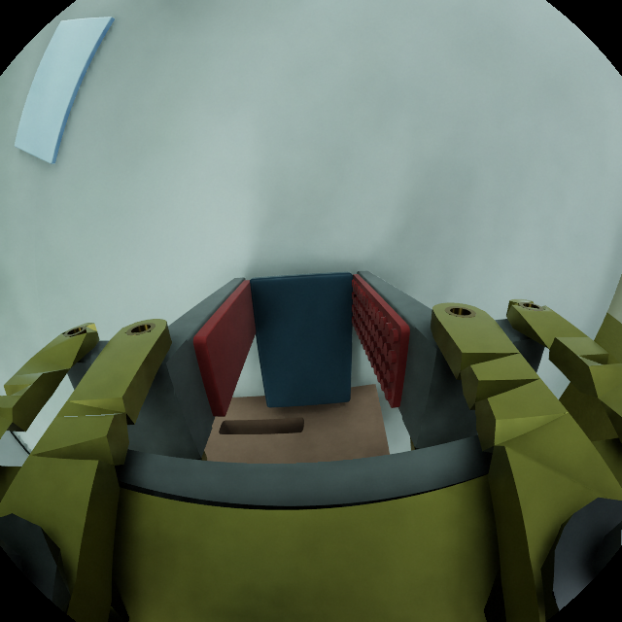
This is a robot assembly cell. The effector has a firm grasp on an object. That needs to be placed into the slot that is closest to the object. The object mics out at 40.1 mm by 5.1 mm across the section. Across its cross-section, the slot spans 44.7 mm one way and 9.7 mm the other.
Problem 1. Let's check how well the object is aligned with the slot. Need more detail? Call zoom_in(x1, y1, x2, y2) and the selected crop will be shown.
zoom_in(120, 270, 420, 570)
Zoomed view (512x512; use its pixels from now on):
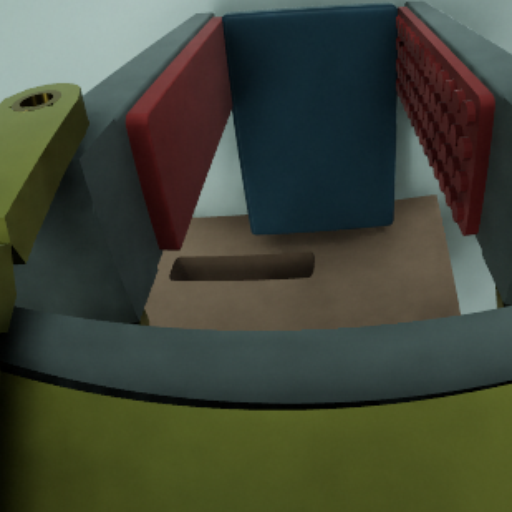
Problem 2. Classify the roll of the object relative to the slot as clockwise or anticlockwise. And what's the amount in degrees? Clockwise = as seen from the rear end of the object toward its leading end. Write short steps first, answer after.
Across its leading end, its midline runs from [251, 231] to [392, 221]
Matched to the slot, that would run from [252, 226] to [393, 226]
So it's rolled about 7° anticlockwise
Final answer: Anticlockwise, 7 degrees
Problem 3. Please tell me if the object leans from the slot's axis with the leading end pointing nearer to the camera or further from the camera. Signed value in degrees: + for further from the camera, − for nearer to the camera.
-4
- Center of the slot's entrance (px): [239, 267]
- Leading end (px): [322, 228]
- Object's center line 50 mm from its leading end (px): [312, 59]
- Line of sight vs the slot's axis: 43 degrees
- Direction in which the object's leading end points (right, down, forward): [0.05, 0.94, 0.34]
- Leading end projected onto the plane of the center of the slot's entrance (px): [326, 242]
